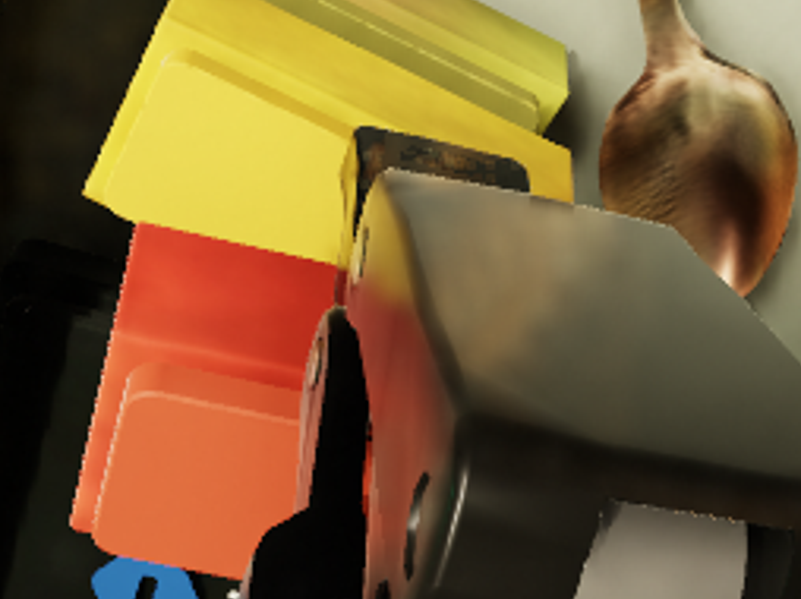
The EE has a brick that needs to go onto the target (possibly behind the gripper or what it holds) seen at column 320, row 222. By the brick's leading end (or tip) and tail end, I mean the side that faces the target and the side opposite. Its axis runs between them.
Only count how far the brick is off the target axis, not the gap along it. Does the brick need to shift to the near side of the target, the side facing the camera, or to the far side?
far
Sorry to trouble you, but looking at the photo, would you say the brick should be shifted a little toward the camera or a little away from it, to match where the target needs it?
away
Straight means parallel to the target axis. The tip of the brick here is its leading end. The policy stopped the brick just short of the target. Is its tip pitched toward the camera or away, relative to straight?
Its tip is pitched toward the camera.
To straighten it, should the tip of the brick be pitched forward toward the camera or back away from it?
The tip should be pitched back away from the camera.
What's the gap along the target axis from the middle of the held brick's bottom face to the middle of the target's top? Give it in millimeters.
35 mm
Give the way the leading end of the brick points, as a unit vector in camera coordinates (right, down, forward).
[0.05, -0.66, 0.75]
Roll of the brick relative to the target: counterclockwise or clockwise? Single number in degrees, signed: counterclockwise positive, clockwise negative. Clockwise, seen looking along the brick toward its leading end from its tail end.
11
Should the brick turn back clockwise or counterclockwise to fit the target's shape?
clockwise
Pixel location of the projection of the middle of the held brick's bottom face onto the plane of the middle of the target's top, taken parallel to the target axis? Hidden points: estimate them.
[395, 224]
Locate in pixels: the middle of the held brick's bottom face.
[374, 377]
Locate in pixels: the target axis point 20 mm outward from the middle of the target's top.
[302, 303]
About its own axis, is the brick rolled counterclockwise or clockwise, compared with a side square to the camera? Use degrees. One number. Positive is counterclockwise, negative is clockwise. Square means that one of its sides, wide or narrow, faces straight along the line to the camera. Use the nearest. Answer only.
-15
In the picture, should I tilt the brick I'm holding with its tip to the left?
No
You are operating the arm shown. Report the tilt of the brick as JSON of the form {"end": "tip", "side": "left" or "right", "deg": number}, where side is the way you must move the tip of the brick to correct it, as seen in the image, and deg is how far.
{"end": "tip", "side": "right", "deg": 5}
